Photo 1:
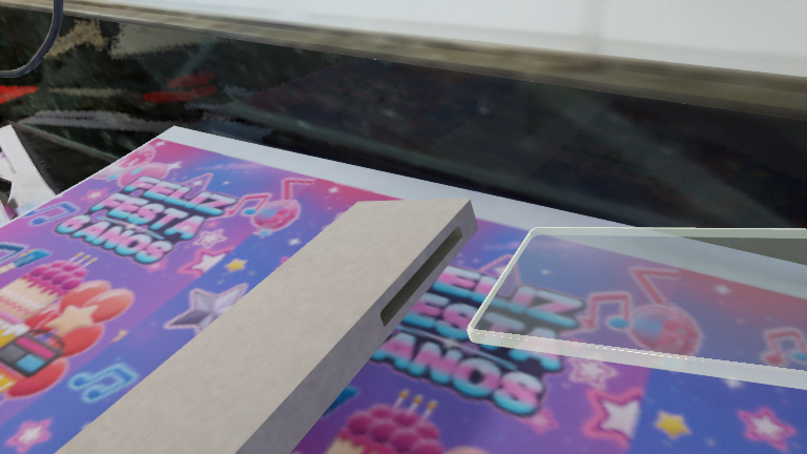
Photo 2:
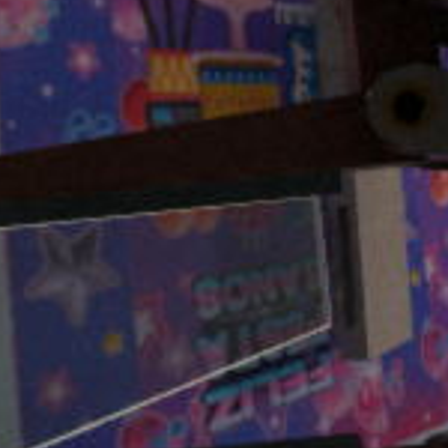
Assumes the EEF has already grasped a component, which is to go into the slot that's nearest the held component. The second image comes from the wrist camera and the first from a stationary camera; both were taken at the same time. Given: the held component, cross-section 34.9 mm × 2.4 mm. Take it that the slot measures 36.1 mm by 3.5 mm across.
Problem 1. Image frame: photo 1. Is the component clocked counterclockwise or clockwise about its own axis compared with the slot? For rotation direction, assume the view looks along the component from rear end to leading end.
Counterclockwise

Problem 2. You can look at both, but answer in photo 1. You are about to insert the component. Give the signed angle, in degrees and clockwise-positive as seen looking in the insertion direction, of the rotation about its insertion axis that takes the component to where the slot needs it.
+1.7°

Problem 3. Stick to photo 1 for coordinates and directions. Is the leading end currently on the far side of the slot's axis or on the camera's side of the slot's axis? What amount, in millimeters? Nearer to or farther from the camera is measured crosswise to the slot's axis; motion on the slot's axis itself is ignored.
Camera's side, 5 mm

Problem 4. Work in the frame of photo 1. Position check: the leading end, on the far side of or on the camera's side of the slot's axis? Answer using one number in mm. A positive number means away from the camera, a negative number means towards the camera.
-5

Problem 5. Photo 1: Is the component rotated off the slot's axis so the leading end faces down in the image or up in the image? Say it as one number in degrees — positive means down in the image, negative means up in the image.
-0.1

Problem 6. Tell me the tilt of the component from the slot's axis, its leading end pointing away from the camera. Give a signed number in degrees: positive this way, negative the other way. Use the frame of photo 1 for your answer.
-1.0

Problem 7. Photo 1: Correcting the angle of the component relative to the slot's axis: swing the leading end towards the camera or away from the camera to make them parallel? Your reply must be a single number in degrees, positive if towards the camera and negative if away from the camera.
-1.0

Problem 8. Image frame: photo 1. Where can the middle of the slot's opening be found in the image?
(425, 271)

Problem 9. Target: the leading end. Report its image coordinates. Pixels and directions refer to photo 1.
(501, 277)

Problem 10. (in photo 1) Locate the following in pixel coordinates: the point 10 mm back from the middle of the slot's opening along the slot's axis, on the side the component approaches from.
(463, 273)

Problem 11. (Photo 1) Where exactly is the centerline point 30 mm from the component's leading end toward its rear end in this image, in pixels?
(666, 288)

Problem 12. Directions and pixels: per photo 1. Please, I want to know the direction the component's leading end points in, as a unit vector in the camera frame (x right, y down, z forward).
[-0.81, -0.01, 0.59]

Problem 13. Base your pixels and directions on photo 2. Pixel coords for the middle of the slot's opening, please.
(346, 267)

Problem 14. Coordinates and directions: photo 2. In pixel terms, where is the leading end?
(322, 259)

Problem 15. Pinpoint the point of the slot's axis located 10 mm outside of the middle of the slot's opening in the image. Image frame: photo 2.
(332, 271)

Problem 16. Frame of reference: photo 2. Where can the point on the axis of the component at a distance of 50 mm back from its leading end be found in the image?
(221, 285)

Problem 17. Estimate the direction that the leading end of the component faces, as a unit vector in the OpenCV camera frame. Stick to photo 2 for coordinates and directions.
[0.46, -0.02, 0.89]

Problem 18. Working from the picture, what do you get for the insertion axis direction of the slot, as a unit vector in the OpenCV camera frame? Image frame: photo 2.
[0.46, 0.00, 0.89]

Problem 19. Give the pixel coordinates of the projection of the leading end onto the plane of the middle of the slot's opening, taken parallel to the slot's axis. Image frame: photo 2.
(354, 252)

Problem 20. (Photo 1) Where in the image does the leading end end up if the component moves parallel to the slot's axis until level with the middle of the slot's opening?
(411, 271)

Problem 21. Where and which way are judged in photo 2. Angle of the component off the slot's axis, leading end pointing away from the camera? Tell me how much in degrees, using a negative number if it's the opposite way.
-0.8

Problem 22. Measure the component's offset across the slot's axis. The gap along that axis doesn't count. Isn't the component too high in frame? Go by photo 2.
Yes
